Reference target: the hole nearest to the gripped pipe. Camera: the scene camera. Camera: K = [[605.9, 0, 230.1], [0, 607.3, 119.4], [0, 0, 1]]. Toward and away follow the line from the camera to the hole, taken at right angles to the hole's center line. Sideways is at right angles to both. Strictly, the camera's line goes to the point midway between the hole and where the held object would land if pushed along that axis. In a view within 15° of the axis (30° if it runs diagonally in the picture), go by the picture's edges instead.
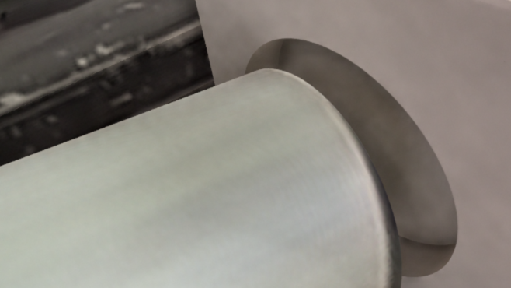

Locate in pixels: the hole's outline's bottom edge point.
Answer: (430, 275)
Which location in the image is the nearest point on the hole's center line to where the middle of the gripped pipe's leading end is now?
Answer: (306, 187)
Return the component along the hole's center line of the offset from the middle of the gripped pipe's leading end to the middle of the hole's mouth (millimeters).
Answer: 11.5 mm
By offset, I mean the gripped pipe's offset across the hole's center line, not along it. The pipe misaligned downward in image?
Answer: Yes
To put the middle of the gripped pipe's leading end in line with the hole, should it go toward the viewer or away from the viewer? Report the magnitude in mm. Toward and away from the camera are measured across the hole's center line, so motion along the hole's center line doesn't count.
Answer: Toward, 6.3 mm
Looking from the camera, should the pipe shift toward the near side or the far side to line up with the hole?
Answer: Near side
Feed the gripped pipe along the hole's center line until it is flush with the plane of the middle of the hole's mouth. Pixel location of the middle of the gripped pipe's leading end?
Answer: (331, 175)
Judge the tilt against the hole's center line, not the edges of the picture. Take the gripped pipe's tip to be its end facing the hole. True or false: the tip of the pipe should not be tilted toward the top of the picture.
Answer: False
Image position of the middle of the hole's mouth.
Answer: (335, 163)
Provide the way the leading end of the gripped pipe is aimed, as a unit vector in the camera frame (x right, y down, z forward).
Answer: [0.84, -0.34, 0.43]
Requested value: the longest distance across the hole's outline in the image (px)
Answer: 286 px
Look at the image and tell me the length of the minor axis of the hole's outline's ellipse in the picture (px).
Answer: 144 px
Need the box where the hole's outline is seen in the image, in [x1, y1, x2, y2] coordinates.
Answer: [243, 38, 457, 277]
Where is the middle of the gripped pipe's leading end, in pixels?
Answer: (303, 199)
